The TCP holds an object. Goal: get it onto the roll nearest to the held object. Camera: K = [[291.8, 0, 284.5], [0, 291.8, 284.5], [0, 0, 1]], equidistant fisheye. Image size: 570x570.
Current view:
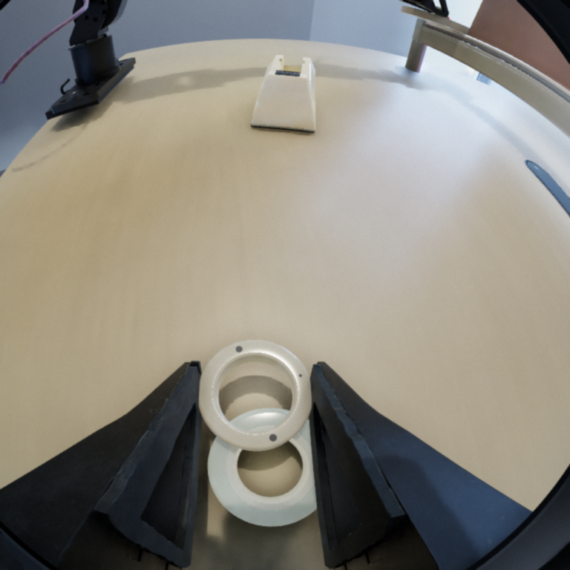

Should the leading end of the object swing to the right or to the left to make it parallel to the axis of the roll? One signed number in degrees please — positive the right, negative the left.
0

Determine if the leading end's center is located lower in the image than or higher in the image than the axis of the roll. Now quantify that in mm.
25.2 mm higher

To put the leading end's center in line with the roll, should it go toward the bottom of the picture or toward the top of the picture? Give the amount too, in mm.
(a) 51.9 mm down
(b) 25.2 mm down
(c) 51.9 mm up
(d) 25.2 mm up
b

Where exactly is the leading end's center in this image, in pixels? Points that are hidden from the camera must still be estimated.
(255, 397)

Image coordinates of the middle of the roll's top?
(271, 467)

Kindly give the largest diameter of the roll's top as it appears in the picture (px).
128

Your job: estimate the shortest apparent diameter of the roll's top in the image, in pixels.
119

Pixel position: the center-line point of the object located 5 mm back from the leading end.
(255, 394)

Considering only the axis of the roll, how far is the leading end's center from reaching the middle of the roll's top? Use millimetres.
Hard to tell from nearly end-on: about 0 to 10 mm. A look from the side would settle it.

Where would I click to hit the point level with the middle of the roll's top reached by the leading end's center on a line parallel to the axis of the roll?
(255, 397)

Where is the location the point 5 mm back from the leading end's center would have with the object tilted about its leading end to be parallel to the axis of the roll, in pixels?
(255, 394)
